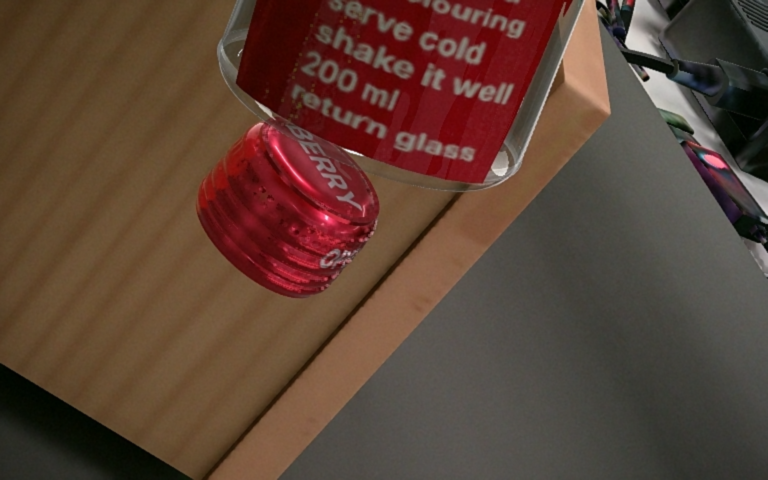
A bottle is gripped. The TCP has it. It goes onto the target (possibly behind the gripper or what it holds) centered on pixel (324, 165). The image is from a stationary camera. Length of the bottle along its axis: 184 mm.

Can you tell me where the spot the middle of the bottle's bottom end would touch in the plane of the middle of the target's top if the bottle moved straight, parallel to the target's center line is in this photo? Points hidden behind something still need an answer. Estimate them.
(320, 173)

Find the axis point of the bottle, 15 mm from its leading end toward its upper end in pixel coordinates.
(393, 44)

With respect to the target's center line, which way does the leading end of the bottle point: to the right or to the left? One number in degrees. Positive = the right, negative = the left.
18.3

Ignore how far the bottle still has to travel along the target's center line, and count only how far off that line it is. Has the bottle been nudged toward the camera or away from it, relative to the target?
Toward it

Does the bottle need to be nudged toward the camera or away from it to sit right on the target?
Away from it

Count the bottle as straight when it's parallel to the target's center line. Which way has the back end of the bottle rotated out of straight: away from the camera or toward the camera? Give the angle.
Away from the camera, 4.5°

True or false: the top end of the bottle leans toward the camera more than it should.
False

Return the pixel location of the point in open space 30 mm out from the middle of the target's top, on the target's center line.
(434, 38)

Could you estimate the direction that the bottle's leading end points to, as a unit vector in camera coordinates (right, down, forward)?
[-0.36, 0.87, 0.33]

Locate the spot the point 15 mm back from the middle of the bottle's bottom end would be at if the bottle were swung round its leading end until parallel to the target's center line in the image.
(417, 62)

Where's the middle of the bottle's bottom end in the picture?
(361, 126)

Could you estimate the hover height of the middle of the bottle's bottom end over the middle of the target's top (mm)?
11.2 mm
